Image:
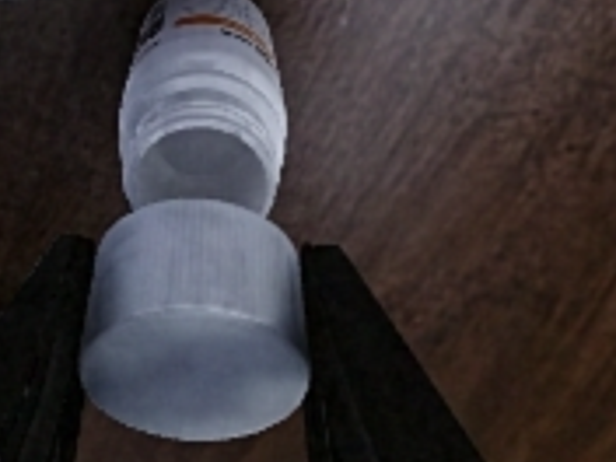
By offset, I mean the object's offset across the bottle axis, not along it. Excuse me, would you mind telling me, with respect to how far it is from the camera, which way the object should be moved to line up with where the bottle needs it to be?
Nearer the camera
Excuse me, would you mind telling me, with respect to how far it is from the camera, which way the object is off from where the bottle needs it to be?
Too far from the camera
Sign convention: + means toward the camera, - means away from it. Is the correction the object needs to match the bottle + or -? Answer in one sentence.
The correction is +.
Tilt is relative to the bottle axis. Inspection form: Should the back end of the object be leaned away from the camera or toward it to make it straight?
The back end should be leaned 12° toward the camera.
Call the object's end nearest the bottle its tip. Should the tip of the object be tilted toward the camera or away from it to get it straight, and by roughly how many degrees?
Away from the camera, 12°
